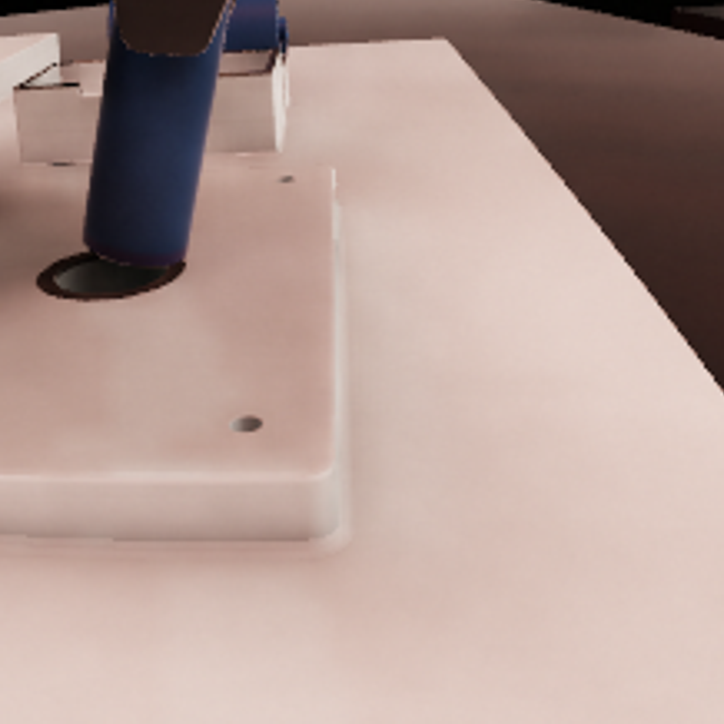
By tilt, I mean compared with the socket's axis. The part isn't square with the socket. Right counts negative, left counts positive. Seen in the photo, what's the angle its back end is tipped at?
-14.0°

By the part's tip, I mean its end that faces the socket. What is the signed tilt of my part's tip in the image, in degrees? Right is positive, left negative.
-14.0°

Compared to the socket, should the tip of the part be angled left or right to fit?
Right.

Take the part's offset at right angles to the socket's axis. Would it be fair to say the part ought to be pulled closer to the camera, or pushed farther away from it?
pulled

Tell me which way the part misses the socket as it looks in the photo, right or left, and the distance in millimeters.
Right, 4 millimeters

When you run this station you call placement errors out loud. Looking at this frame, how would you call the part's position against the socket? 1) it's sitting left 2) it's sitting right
2

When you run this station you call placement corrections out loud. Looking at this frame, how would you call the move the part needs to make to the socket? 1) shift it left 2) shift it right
1

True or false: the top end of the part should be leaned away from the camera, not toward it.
True

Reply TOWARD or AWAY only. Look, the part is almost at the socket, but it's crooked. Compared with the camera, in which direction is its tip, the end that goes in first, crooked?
AWAY

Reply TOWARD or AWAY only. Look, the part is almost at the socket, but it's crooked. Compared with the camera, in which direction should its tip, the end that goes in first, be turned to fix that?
TOWARD
